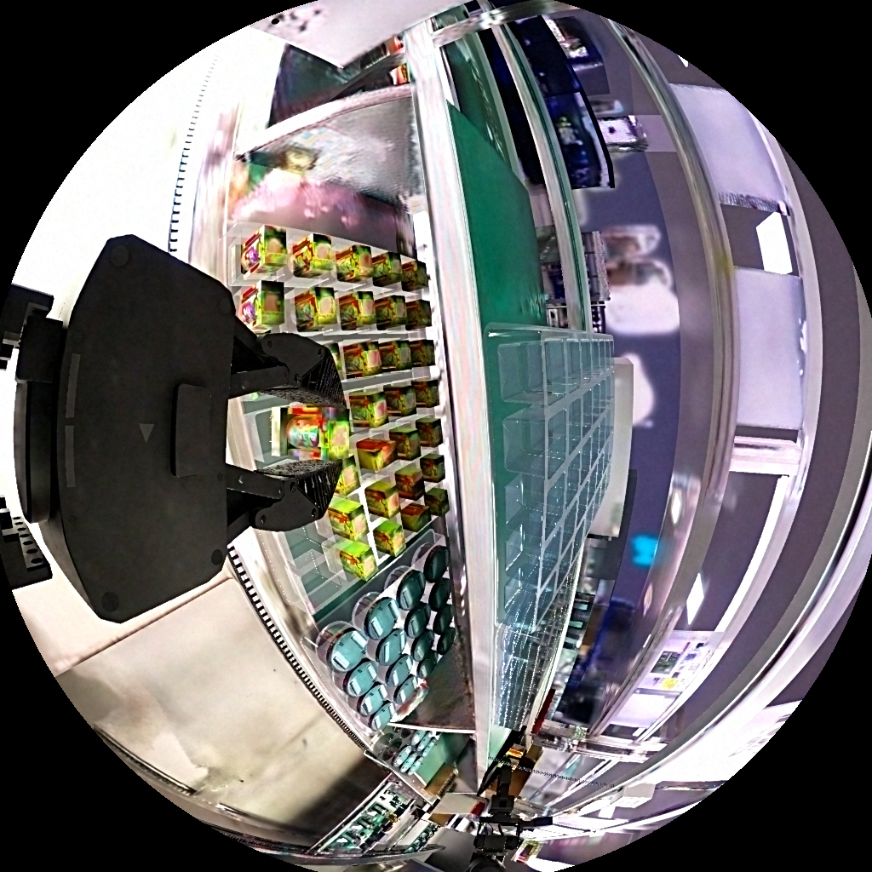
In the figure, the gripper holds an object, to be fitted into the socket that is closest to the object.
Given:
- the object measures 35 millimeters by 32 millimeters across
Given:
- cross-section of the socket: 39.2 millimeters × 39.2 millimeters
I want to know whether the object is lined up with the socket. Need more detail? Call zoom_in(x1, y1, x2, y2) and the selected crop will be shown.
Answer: zoom_in(210, 390, 370, 550)
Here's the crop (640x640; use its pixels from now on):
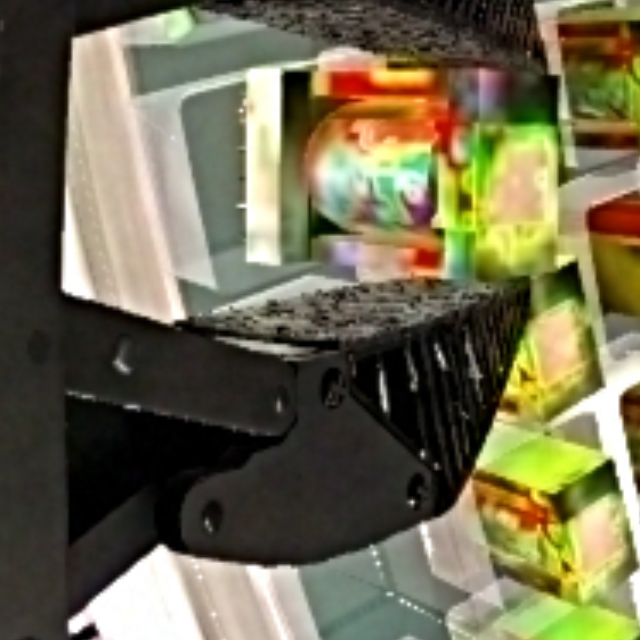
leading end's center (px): (304, 162)
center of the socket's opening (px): (285, 173)
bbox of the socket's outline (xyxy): [176, 51, 385, 303]
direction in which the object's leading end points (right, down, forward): [-0.93, -0.04, 0.38]
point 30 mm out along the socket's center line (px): (365, 182)
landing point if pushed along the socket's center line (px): (258, 158)
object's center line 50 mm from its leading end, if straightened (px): (466, 177)
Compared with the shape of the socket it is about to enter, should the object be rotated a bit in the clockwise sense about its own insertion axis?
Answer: No
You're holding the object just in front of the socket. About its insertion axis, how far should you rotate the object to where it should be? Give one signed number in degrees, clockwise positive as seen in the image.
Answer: -14°
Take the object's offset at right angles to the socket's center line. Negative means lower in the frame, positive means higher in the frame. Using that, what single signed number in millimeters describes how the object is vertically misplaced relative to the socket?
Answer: +2 mm
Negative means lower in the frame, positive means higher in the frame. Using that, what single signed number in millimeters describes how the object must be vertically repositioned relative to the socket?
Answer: -2 mm
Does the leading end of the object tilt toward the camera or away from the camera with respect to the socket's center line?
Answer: toward
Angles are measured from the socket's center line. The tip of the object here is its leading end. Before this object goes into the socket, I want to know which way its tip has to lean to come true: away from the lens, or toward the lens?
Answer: Away from the lens
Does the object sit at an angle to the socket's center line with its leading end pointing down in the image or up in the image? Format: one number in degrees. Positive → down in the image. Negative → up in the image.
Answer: 1
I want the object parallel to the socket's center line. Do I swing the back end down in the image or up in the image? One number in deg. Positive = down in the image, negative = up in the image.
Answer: 1
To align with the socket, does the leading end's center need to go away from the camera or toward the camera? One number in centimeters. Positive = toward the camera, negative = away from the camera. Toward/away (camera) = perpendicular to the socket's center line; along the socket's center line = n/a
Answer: -0.6
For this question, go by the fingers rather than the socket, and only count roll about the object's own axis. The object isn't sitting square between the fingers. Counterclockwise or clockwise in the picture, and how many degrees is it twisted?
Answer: Counterclockwise, 2°
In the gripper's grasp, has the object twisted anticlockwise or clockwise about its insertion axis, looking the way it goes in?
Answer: Anticlockwise
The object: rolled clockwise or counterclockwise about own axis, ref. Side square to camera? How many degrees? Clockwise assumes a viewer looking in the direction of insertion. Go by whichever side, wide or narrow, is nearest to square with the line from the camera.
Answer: counterclockwise, 3 degrees
